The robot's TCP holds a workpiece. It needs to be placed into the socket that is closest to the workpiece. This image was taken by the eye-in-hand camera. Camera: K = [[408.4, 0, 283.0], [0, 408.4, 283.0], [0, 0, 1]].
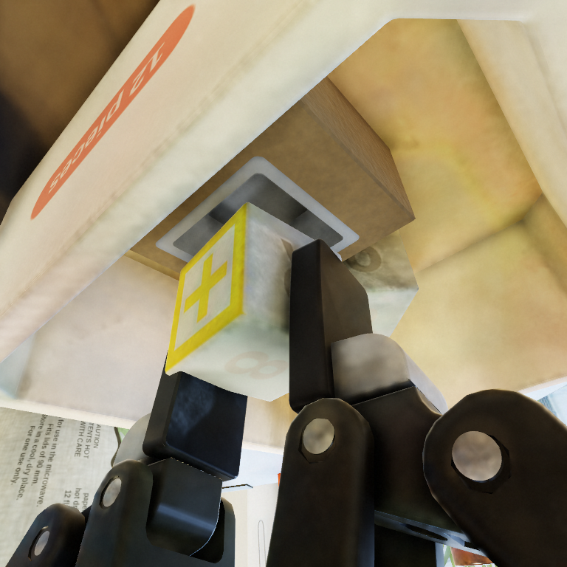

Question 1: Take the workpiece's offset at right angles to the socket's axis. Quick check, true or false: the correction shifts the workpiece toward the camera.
True
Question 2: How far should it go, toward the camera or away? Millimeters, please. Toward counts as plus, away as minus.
+5 mm
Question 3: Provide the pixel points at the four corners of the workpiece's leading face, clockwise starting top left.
(246, 198), (343, 254), (269, 307), (178, 269)
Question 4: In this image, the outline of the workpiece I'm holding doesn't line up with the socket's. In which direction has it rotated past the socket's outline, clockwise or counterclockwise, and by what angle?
Counterclockwise, 7°.
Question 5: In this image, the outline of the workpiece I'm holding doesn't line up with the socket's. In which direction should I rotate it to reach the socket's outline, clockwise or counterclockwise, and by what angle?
Clockwise, 7°.
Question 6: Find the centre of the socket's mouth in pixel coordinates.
(259, 241)
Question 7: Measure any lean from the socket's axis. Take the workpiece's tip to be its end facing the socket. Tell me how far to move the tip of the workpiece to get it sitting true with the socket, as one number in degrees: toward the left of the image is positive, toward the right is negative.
2°
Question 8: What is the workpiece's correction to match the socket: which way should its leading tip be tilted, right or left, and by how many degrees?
Left, 2 degrees
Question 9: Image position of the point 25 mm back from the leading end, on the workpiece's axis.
(262, 350)
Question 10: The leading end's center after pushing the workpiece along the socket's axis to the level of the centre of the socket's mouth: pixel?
(259, 254)
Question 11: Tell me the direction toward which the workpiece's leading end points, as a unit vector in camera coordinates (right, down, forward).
[-0.05, -0.80, 0.60]
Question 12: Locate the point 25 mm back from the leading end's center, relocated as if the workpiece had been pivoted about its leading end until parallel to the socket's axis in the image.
(266, 351)
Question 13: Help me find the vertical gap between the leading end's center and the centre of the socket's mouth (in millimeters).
2 mm
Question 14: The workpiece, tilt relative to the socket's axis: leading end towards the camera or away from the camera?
Away
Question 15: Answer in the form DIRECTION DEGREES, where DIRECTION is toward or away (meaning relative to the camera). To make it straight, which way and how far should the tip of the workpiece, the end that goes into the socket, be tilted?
toward 2
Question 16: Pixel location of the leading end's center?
(260, 261)
